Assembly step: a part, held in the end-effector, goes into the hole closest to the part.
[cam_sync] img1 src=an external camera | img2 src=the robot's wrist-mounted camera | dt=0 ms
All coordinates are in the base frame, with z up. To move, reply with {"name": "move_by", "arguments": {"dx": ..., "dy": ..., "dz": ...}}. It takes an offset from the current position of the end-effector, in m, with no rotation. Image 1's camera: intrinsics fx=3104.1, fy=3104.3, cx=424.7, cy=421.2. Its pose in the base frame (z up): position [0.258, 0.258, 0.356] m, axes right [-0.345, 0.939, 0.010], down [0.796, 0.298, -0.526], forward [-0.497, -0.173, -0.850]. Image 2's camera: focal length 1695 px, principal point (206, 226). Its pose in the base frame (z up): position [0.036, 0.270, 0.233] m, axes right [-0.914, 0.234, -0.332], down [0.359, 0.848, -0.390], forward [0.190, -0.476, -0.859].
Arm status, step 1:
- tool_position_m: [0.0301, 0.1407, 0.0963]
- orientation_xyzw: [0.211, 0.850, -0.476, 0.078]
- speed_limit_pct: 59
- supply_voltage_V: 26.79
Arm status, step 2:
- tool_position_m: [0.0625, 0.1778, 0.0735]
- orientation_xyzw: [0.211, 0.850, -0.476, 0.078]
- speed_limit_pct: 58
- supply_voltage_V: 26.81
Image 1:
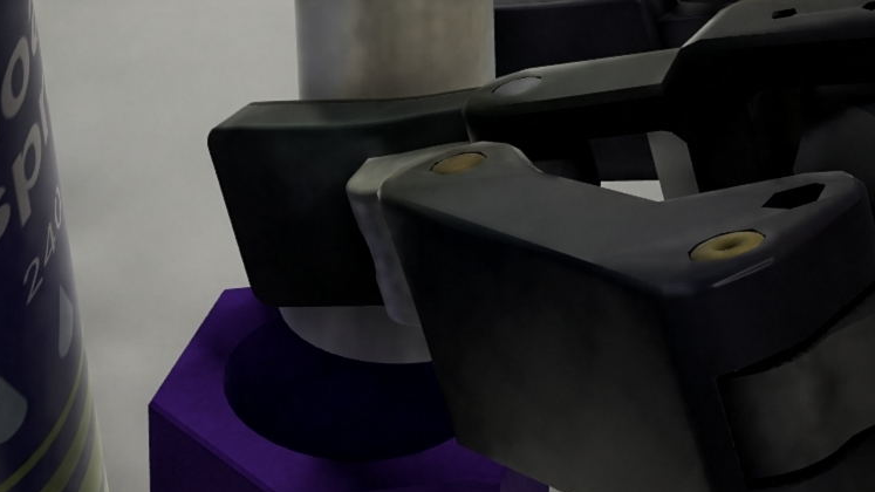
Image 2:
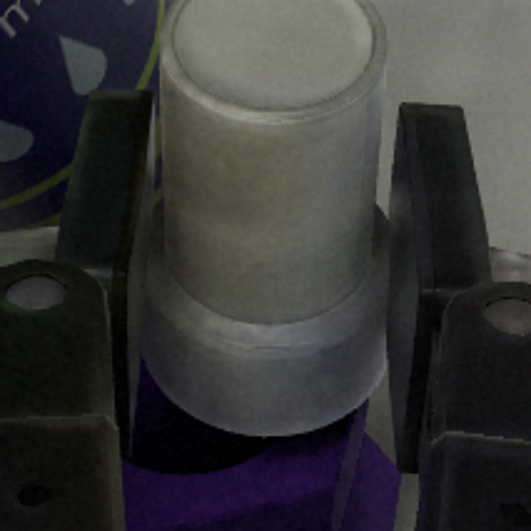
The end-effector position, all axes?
[0.0625, 0.1778, 0.0735]
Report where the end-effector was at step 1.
[0.0301, 0.1407, 0.0963]
